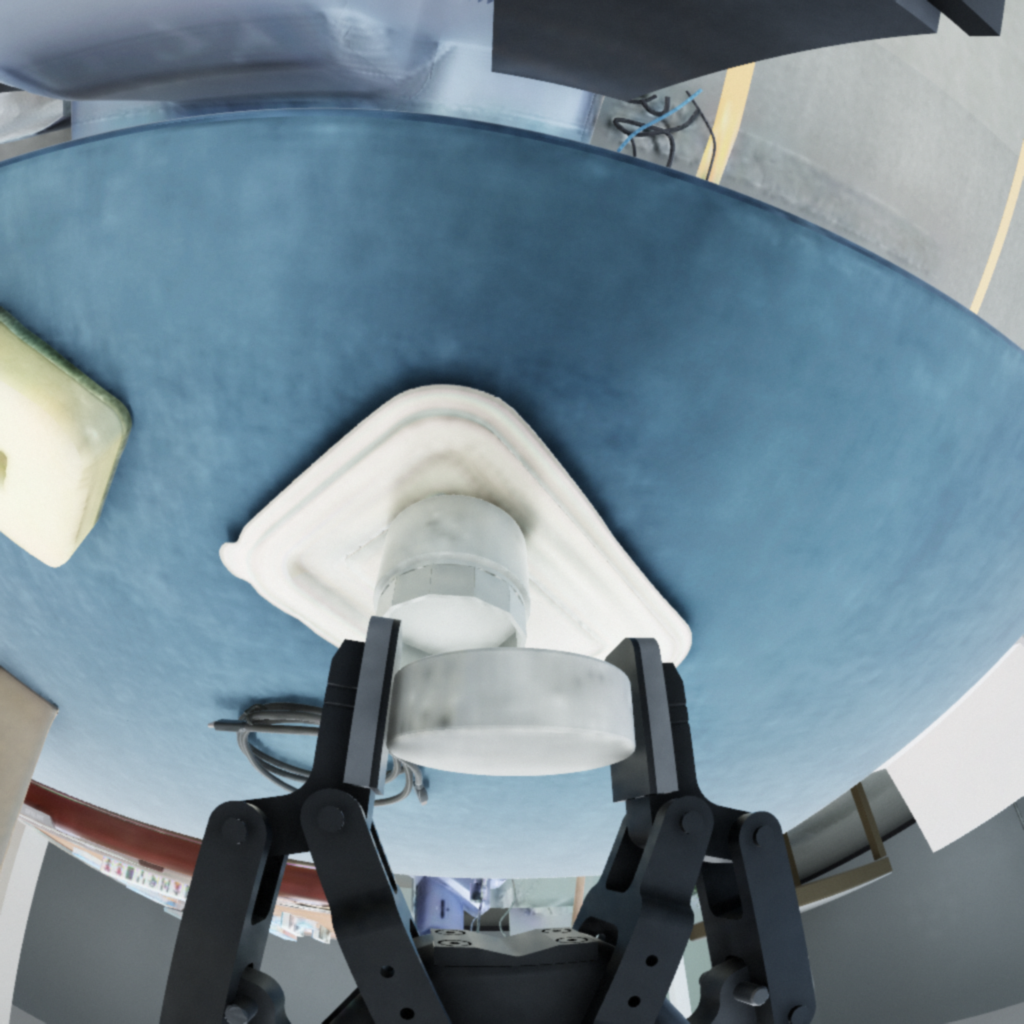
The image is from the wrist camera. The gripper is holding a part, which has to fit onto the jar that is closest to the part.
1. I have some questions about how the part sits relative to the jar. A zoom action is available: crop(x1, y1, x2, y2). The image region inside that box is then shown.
crop(220, 220, 770, 770)
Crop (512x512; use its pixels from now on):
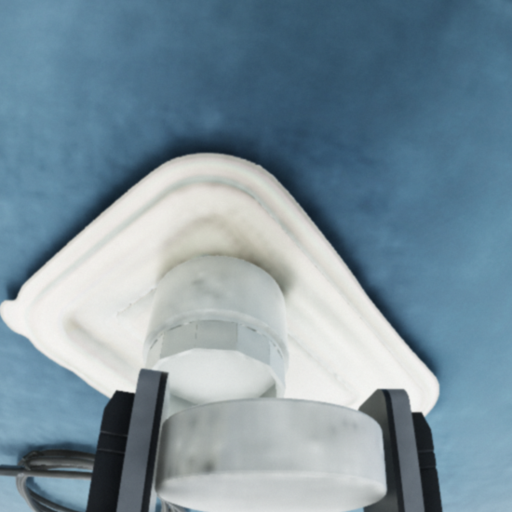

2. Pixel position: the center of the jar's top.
(213, 396)

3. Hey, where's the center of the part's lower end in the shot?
(271, 438)

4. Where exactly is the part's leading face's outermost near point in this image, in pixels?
(278, 396)

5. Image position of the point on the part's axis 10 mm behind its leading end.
(270, 477)

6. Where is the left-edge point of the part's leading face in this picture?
(162, 432)

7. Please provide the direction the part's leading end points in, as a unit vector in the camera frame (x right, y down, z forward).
[0.01, -0.79, 0.61]

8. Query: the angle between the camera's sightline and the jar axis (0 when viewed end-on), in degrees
53

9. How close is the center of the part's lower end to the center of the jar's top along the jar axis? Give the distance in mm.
33.0 mm

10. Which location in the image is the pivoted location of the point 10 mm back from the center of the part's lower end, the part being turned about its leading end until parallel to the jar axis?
(273, 473)

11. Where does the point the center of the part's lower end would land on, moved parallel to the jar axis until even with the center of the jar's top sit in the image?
(266, 341)

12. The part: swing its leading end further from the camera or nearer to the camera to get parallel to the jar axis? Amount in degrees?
14 degrees further

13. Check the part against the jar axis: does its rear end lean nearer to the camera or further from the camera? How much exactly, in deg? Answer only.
14 degrees further

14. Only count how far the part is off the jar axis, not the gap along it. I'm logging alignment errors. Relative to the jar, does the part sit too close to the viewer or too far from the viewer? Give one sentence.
It sits too close to the viewer.

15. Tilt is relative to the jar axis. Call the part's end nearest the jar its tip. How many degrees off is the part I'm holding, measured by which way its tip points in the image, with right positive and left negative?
2°

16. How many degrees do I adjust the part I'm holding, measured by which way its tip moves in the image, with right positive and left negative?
-2°
